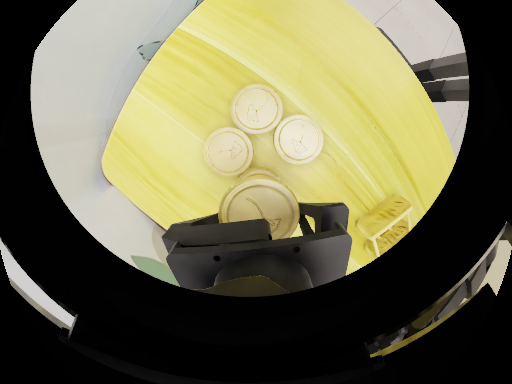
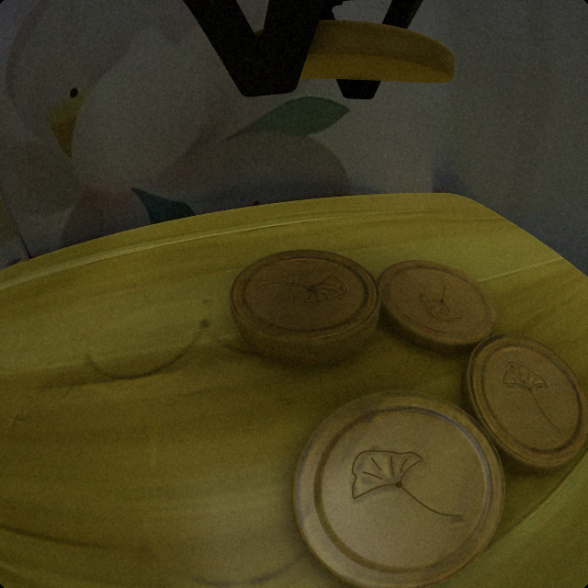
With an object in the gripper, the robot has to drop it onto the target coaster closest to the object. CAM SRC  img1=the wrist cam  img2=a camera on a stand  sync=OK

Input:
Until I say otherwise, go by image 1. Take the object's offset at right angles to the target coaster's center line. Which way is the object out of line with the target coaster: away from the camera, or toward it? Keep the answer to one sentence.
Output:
It is out of line toward the camera.
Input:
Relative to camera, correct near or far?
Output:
Far
